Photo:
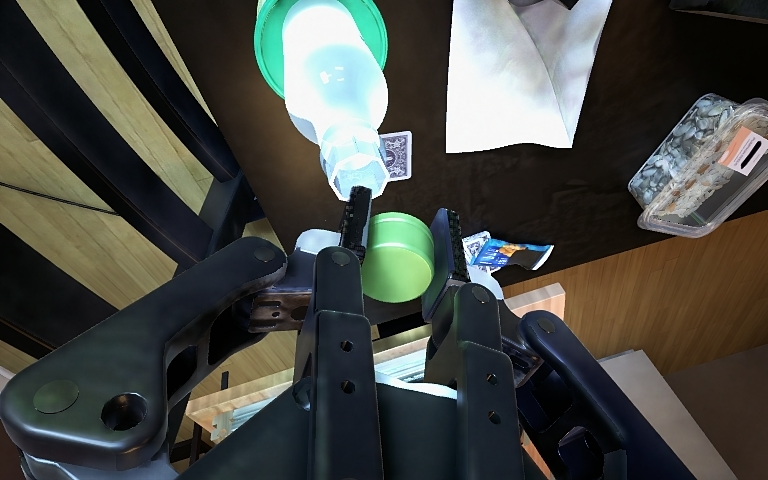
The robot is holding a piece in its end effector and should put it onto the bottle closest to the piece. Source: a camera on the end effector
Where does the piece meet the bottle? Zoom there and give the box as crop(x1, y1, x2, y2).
crop(270, 100, 450, 280)
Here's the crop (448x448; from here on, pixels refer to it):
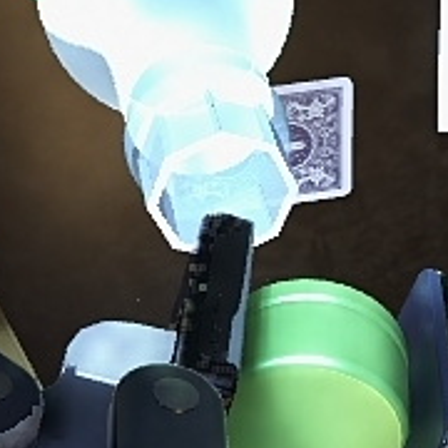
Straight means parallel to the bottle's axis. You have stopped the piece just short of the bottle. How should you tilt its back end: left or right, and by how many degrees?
Right, 13.8°
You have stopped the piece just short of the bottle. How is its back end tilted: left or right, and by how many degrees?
Left, 13.8°
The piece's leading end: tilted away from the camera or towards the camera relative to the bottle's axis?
away
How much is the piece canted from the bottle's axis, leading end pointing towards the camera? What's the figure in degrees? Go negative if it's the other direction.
-5.6
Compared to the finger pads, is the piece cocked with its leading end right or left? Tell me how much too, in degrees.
0.7° right
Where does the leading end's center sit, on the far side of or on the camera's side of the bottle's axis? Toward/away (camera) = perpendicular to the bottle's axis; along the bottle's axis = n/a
far side
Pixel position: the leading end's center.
(309, 357)
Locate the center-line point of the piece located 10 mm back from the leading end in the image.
(306, 406)
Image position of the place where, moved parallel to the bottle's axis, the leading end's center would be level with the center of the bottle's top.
(278, 260)
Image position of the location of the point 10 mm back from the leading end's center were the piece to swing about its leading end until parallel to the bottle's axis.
(325, 407)
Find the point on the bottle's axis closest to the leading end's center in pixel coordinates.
(250, 293)
